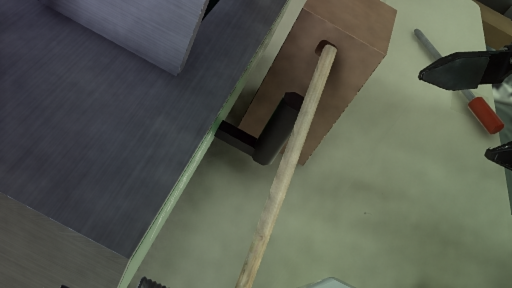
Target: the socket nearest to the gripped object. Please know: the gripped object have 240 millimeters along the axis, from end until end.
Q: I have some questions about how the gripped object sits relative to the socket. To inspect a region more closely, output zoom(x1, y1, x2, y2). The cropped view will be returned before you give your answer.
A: zoom(280, 0, 380, 100)
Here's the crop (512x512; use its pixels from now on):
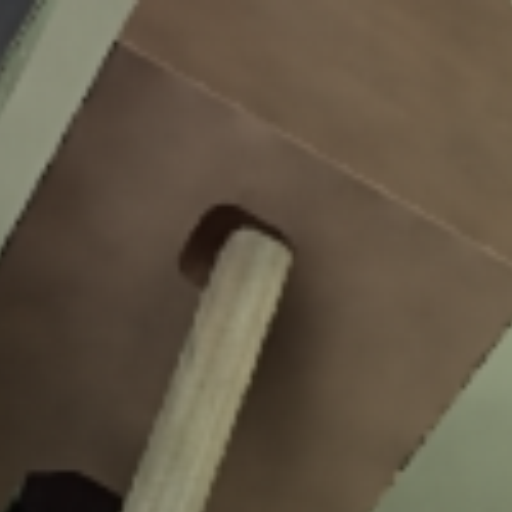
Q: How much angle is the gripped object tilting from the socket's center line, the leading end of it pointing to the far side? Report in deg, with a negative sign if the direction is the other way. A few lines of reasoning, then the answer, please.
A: If it were straight, the gripped object would be seen about 30° from end-on
It's seen about 43° from end-on
Its back end leans 43 - 30 = 13° to the far side, so its leading end points to the near side
Final answer: -13
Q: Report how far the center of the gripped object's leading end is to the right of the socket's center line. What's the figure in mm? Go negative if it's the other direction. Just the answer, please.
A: 2.1
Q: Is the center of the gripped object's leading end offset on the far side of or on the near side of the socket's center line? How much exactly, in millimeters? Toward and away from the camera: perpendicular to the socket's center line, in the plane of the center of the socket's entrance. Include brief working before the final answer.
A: Leading end at [255, 255], socket at [235, 257]
Gap along the axis ≈ 3.9 mm
Pushed straight in, it lands at [262, 239]
Its miss has a component of 27.1 px to the near side
Scale that way ≈ 7.36 px/mm
Offset = 27.1 / 7.36 = 3.7 mm
Final answer: 3.7 mm to the near side
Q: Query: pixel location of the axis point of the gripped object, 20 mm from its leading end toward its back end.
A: [213, 370]
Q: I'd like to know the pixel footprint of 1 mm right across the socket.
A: 8.3
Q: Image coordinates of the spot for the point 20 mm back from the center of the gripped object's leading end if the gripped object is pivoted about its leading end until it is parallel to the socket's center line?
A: [220, 340]
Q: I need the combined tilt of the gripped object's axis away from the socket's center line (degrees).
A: 13
